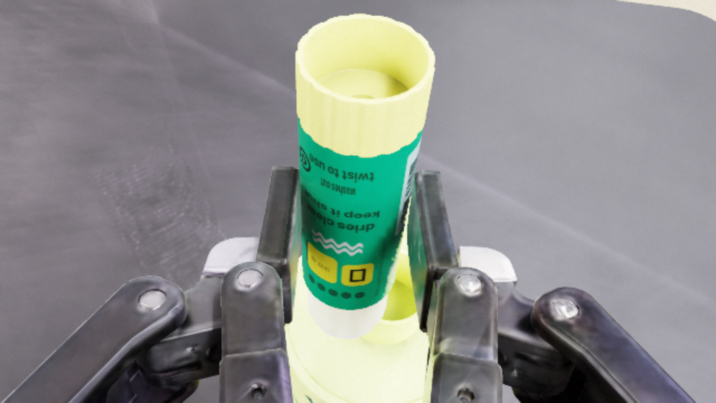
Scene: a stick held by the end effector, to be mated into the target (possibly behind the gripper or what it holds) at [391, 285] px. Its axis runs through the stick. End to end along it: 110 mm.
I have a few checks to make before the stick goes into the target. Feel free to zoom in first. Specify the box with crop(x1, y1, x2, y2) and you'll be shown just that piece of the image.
crop(180, 23, 560, 403)
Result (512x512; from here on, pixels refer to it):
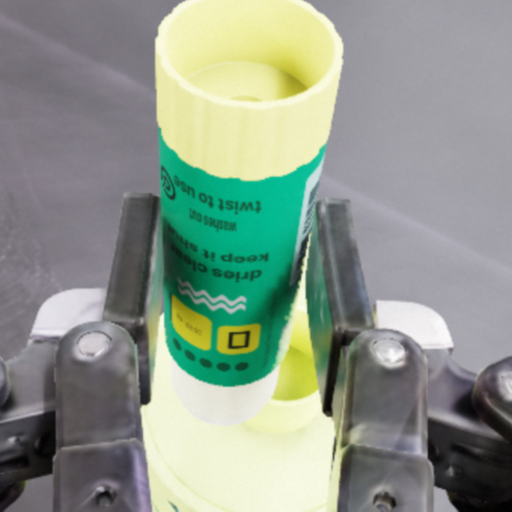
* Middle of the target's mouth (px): [284, 353]
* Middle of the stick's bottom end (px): [223, 382]
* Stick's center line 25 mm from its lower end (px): [227, 330]
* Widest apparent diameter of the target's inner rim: 100 px
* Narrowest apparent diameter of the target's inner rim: 91 px
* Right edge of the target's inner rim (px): [333, 362]
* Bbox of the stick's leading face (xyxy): [175, 341, 271, 426]
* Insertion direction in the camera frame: [-0.05, 0.47, 0.88]
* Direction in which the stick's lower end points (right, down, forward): [-0.05, 0.62, 0.78]
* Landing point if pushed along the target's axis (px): [222, 396]
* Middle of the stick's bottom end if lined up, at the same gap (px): [288, 338]

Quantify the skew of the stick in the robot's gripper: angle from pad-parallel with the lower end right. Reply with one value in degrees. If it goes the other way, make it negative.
-1

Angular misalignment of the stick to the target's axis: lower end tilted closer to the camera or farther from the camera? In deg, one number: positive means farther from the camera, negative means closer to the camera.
-10

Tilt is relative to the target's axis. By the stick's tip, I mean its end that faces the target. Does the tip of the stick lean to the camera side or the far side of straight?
It leans to the camera side, by 10°.

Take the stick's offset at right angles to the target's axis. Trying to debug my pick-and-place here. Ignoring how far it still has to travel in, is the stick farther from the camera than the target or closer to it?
Closer

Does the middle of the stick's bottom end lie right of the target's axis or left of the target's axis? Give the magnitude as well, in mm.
15 mm left
